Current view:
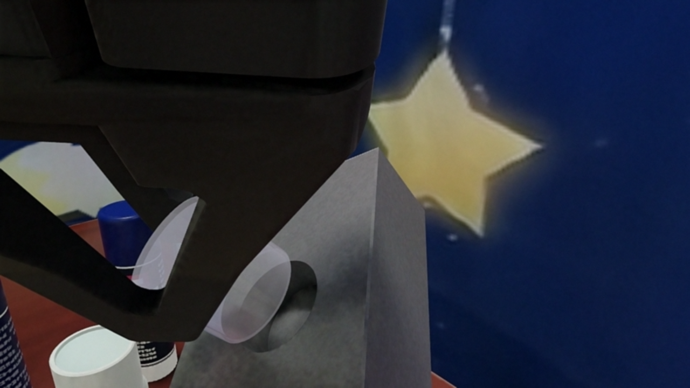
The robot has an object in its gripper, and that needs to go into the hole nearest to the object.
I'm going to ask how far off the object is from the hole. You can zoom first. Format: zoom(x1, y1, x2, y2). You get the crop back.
zoom(140, 178, 350, 388)
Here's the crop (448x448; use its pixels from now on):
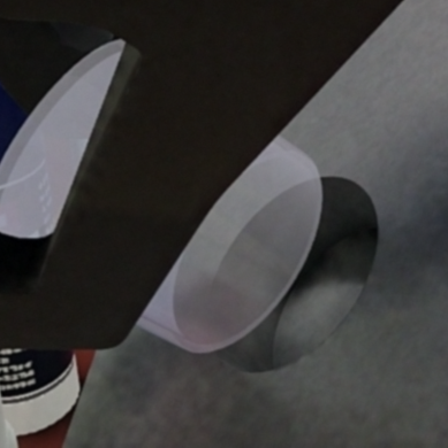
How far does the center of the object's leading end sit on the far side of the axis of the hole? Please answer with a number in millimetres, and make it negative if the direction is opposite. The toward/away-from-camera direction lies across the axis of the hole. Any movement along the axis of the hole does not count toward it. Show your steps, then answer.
Leading end at (242, 245), hole at (289, 268)
Gap along the axis ≈ 8.4 mm
Pushed straight in, it lands at (288, 280)
Its miss has a component of 6.1 px to the near side
Scale that way ≈ 5.24 px/mm
Offset = 6.1 / 5.24 = 1.2 mm
So: -1.2
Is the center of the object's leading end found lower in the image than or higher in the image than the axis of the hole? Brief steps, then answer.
Leading end at (242, 245), hole at (289, 268)
Gap along the axis ≈ 8.4 mm
Pushed straight in, it lands at (288, 280)
Its miss has a component of 10.1 px toward the bottom of the picture
Scale that way ≈ 8.69 px/mm
Offset = 10.1 / 8.69 = 1.2 mm
So: Lower
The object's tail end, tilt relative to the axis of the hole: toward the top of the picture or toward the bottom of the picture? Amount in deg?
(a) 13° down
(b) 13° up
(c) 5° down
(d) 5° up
c
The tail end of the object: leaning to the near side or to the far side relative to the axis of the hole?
Far side
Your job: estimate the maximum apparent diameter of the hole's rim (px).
223 px
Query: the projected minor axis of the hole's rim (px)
135 px
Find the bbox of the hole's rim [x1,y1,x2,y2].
[206, 176, 377, 372]
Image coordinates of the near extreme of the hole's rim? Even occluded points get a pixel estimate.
(348, 312)
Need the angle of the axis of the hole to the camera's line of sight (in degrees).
51°
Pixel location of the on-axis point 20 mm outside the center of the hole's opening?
(175, 181)
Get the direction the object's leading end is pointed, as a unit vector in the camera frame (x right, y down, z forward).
[0.62, 0.56, 0.55]
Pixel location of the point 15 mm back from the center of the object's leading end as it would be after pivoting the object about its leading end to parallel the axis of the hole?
(149, 176)
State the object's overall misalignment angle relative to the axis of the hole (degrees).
7°
